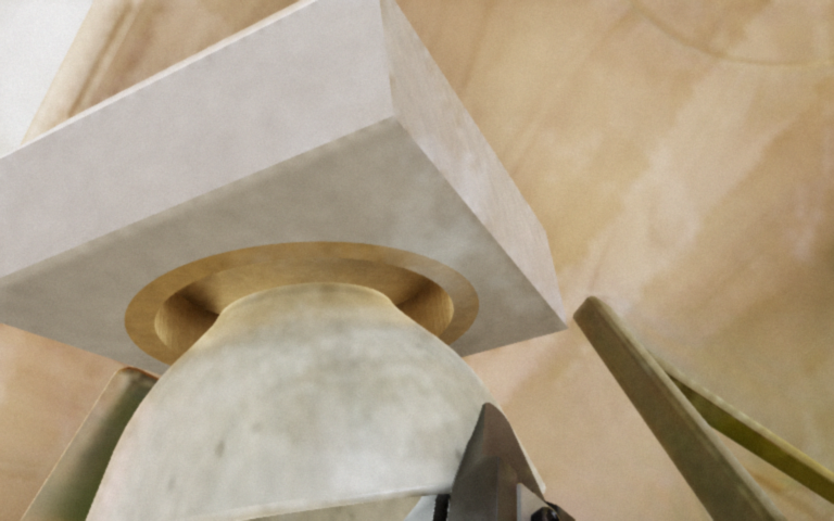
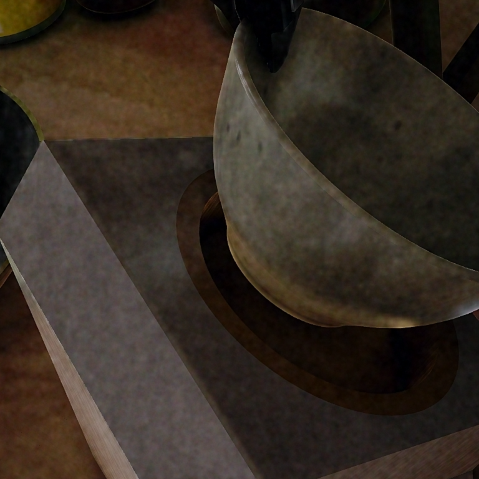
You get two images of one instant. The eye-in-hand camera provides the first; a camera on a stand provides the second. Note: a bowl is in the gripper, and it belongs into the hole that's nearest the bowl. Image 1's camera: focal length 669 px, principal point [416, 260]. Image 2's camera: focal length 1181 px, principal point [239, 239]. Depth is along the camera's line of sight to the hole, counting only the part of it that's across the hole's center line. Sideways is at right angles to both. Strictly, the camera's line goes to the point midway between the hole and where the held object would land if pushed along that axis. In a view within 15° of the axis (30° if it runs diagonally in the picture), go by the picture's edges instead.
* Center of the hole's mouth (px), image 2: [322, 280]
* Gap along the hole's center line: 1.7 mm
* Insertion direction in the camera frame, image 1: [-0.11, -0.88, 0.47]

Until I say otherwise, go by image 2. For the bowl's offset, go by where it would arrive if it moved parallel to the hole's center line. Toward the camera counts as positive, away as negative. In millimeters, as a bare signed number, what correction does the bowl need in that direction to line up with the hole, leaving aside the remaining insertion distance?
-6.2

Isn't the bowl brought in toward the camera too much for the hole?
Yes
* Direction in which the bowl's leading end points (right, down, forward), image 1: [-0.14, -0.90, 0.41]

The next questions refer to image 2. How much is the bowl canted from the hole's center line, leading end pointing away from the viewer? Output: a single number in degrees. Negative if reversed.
-3.3
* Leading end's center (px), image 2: [294, 266]
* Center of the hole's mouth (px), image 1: [309, 327]
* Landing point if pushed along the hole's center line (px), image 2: [291, 269]
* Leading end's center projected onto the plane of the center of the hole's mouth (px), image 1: [307, 312]
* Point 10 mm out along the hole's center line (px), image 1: [311, 358]

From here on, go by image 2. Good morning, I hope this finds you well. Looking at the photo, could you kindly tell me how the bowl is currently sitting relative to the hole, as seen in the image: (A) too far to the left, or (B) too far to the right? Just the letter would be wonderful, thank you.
A
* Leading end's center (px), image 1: [307, 317]
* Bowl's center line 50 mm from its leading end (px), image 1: [321, 500]
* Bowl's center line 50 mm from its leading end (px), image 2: [389, 151]
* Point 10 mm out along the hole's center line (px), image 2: [339, 259]
